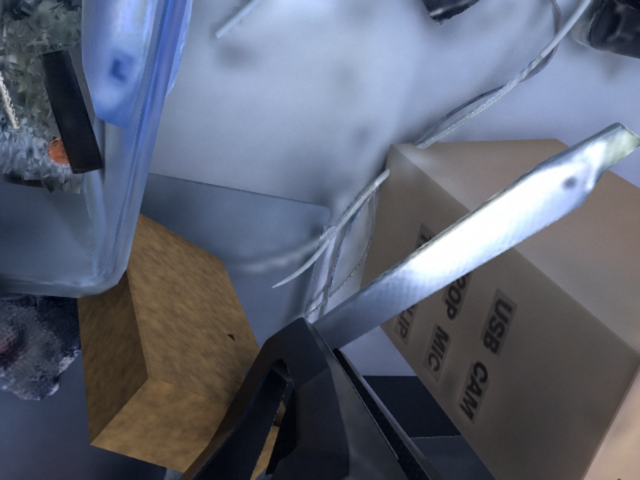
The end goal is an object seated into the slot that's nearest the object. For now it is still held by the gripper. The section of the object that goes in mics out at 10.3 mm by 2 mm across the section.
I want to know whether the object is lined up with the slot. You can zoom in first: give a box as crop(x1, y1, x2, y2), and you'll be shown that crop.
crop(210, 260, 370, 420)
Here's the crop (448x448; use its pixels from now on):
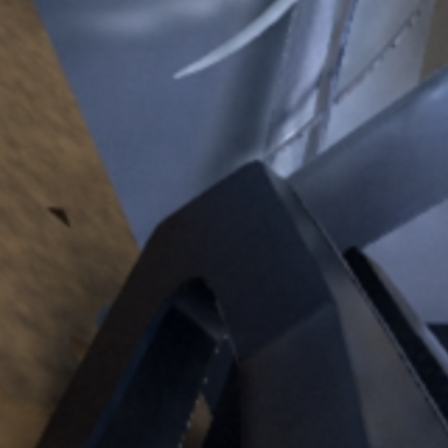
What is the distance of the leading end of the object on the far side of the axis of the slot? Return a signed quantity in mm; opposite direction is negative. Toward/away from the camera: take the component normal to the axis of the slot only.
2
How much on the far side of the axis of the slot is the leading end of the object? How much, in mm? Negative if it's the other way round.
2
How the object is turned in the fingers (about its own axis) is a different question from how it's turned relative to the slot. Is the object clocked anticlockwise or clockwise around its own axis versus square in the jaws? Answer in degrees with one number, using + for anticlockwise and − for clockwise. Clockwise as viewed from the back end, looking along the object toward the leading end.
0.3
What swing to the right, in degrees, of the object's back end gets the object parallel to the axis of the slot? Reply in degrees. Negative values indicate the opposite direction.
-12.9
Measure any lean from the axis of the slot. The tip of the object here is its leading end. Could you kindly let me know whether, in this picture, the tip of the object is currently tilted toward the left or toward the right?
The tip is tilted toward the left.
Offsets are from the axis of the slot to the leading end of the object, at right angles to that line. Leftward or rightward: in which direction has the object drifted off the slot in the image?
Leftward
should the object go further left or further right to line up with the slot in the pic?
further right
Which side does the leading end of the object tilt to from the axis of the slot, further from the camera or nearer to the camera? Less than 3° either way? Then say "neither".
further
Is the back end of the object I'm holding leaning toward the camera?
Yes.
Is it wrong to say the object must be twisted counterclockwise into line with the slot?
No
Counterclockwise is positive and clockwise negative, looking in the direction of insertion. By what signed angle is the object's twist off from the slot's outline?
-12.9°
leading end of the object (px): (123, 343)
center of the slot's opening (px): (119, 368)
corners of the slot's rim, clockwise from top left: (67, 333), (158, 373), (170, 403), (78, 364)
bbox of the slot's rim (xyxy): [67, 333, 170, 403]
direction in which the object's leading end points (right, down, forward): [-0.78, 0.54, 0.32]
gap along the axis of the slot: 1 mm
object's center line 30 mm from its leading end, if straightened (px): (318, 133)
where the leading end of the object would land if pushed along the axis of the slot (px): (115, 351)
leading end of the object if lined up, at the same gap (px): (126, 360)
